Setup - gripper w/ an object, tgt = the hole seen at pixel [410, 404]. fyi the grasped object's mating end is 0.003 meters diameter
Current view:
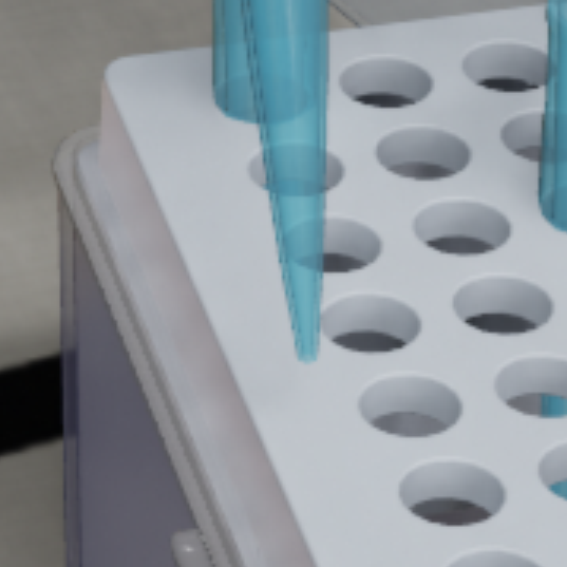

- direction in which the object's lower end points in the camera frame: [0.09, 0.79, 0.61]
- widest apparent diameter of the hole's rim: 102 px
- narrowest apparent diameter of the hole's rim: 61 px
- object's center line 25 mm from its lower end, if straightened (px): [320, 69]
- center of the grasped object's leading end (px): [307, 356]

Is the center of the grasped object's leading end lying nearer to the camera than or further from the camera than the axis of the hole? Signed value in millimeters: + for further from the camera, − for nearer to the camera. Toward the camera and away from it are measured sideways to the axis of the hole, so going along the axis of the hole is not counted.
-4.5

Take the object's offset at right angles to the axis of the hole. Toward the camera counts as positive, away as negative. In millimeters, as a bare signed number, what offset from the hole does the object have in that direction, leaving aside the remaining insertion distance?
4.5
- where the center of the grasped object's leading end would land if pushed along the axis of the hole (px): [304, 435]

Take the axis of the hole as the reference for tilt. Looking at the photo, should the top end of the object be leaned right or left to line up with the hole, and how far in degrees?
Right, 5°
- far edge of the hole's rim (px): [411, 373]

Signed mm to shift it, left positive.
-7.7 mm

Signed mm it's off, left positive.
7.7 mm

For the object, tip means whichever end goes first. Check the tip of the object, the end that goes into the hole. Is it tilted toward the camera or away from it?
Away from it

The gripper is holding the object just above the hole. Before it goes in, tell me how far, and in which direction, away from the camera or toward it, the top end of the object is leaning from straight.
2 degrees, toward the camera
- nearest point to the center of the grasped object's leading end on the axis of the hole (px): [414, 325]
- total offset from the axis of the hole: 8.9 mm
